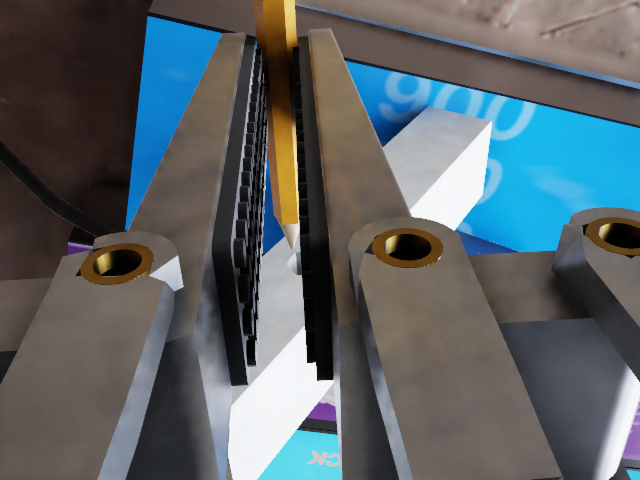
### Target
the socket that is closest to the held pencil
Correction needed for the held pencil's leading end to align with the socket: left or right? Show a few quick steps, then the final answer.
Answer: Leading end at (292, 248), socket at (306, 263)
Gap along the axis ≈ 2.1 mm
Pushed straight in, it lands at (292, 255)
Its miss has a component of 13.4 px left
Scale that way ≈ 3.97 px/mm
Offset = 13.4 / 3.97 = 3.4 mm
Answer: Right
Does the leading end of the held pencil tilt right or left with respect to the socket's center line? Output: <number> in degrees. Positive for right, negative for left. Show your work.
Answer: Leading end at (292, 248)
50 mm back along its center line: (279, 76)
If it were straight, that would be at (277, 58)
The difference has a component of 1.0 px right
At about 4.94 px/mm, that's 1.0 / 4.94 = 0.2 mm
Its rear end leans asin(0.2 / 50) = 0° that way
Answer: 0
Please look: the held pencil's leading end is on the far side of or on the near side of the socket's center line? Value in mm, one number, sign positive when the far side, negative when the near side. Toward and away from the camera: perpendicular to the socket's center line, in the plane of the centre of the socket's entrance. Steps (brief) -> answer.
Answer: Leading end at (292, 248), socket at (306, 263)
Gap along the axis ≈ 2.1 mm
Pushed straight in, it lands at (292, 255)
Its miss has a component of 8.9 px to the far side
Scale that way ≈ 2.49 px/mm
Offset = 8.9 / 2.49 = 3.6 mm
Answer: 3.6
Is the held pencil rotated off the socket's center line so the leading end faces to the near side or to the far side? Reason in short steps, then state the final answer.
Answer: If it were straight, the held pencil would be seen about 52° from end-on
It's seen about 43° from end-on
Its rear end leans 52 - 43 = 9° to the near side, so its leading end points to the far side
Answer: Far side
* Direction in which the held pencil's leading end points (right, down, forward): [0.02, 0.69, 0.72]
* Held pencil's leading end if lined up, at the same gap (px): (306, 256)
